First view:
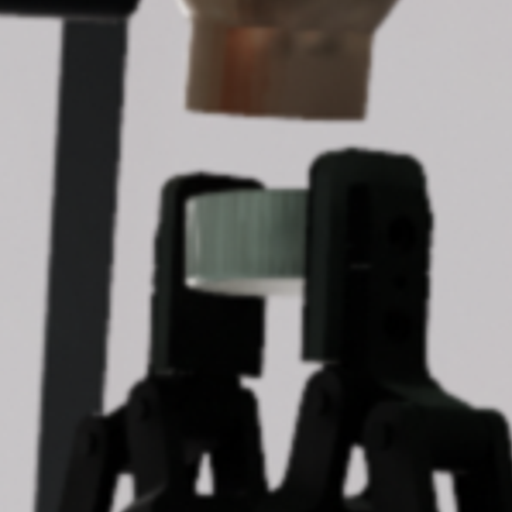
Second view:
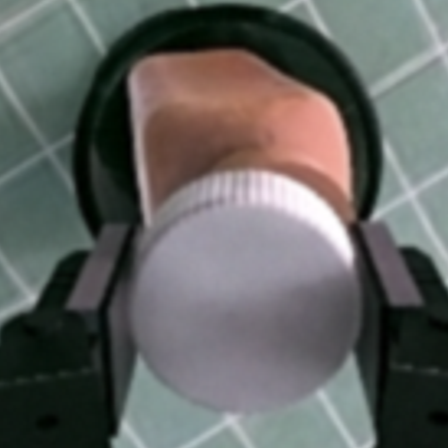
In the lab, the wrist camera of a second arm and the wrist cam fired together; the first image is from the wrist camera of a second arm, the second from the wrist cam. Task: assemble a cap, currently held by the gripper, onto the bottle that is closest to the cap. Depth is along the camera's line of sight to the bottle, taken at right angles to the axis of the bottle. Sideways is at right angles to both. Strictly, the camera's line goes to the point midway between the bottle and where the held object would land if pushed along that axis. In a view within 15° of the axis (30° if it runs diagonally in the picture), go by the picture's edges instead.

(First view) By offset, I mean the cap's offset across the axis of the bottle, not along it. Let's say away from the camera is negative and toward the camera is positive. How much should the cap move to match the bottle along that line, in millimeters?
-8 mm
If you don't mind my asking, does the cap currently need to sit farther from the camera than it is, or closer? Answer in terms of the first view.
farther
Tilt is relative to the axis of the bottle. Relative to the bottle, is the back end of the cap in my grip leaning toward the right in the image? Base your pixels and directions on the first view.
Yes
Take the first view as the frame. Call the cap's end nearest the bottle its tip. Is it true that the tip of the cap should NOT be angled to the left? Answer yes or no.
yes
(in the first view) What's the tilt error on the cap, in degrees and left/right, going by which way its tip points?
2.6° left
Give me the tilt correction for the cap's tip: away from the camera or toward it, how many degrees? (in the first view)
Toward the camera, 9.9°
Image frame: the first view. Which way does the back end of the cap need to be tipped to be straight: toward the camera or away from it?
The back end needs to be tipped away from the camera.
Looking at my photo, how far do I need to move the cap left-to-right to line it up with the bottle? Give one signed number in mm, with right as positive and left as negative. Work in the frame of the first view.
-6 mm
